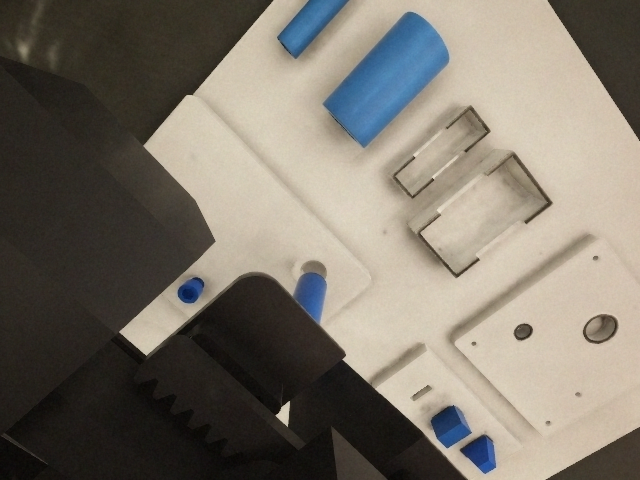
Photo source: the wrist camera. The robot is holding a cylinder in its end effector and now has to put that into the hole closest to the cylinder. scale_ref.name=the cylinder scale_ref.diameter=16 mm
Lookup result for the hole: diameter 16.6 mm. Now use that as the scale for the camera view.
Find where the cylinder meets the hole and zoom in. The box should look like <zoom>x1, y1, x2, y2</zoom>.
<zoom>250, 210, 350, 310</zoom>
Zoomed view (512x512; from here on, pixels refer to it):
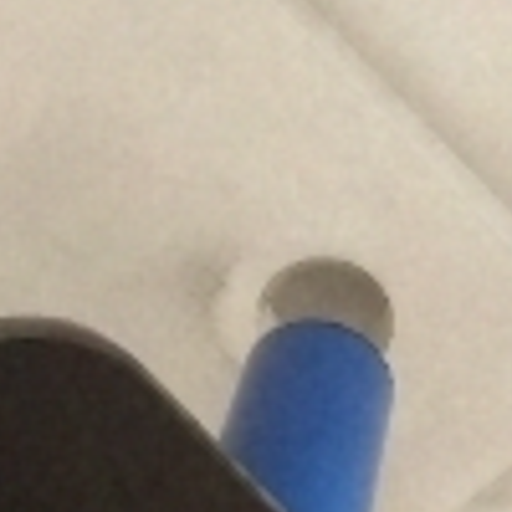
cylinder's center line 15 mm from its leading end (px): x=295, y=467

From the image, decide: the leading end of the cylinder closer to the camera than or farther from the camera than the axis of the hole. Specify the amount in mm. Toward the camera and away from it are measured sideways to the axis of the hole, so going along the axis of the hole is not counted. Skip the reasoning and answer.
6.3 mm closer

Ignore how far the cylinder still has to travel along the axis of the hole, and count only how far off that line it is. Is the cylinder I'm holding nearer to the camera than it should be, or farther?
It's nearer than it should be.
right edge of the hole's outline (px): x=392, y=331
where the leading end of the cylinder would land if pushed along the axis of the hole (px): x=330, y=275

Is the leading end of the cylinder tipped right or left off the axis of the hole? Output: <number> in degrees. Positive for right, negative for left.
5

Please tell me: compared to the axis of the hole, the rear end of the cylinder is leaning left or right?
left
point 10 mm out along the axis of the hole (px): x=319, y=357
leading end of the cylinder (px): x=317, y=385
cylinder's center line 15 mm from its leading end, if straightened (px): x=310, y=453
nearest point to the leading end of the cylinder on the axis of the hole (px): x=309, y=439

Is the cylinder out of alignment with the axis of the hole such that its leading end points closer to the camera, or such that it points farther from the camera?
closer

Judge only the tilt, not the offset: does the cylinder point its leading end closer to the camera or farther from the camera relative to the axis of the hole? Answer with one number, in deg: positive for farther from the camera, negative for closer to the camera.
-7
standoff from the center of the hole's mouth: 30.7 mm
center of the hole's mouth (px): x=322, y=323
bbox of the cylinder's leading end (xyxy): [241, 317, 395, 450]
